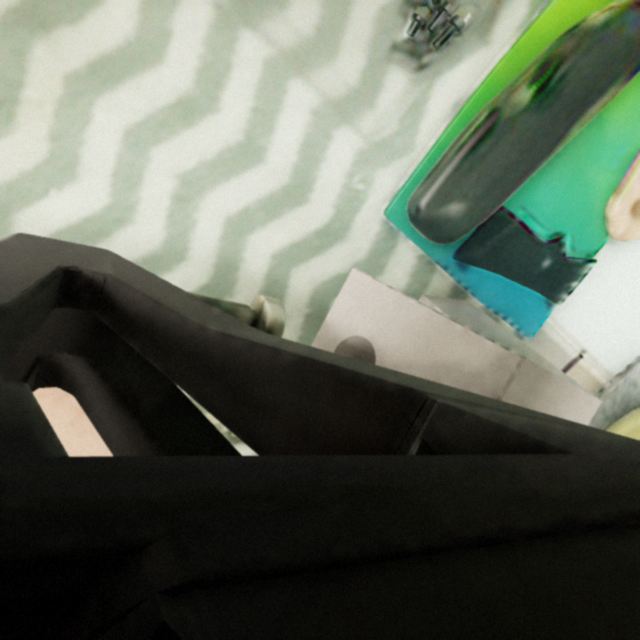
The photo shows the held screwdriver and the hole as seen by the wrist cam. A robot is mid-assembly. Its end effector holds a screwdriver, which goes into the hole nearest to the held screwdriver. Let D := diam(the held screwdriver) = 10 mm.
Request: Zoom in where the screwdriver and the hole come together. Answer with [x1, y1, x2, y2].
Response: [230, 280, 410, 460]
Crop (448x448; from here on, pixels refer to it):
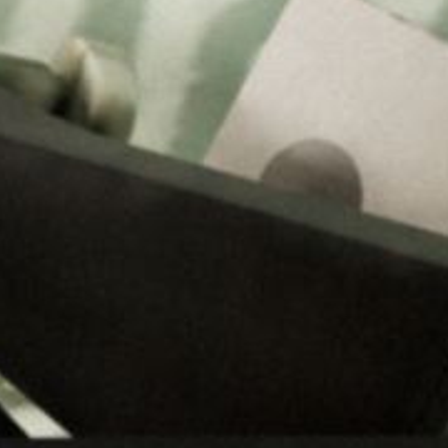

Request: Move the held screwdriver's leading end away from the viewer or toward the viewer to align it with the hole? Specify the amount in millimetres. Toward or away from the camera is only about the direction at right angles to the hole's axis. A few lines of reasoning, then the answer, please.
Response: Leading end at (112, 116), hole at (305, 203)
Gap along the axis ≈ 24.5 mm
Pushed straight in, it lands at (304, 183)
Its miss has a component of 8.0 px away from the viewer
Scale that way ≈ 9.45 px/mm
Offset = 8.0 / 9.45 = 0.8 mm
Answer: 0.8 mm toward

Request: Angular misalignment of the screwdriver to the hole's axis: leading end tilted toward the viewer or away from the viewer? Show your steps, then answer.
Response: If it were straight, the screwdriver would be seen about 45° from end-on
It's seen about 64° from end-on
Its rear end leans 64 - 45 = 19° away from the viewer, so its leading end points toward the viewer
Answer: Toward

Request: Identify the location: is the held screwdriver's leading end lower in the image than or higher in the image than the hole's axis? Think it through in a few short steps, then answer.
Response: Leading end at (112, 116), hole at (305, 203)
Gap along the axis ≈ 24.5 mm
Pushed straight in, it lands at (304, 183)
Its miss has a component of 18.5 px toward the top of the picture
Scale that way ≈ 11.76 px/mm
Offset = 18.5 / 11.76 = 1.6 mm
Answer: Higher

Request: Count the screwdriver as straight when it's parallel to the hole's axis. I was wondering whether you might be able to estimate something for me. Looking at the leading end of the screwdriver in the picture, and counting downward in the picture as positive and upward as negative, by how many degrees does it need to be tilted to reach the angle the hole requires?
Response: +7°

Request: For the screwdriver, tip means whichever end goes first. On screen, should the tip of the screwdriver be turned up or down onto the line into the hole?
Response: down

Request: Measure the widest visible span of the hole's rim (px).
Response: 135

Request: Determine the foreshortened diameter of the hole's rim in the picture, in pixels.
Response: 108

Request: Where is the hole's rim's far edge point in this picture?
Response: (255, 186)

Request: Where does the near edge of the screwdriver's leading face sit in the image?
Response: (143, 129)

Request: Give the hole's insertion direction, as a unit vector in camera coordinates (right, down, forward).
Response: [0.61, 0.24, 0.76]

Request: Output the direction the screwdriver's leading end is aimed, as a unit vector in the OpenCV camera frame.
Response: [0.84, 0.18, 0.51]
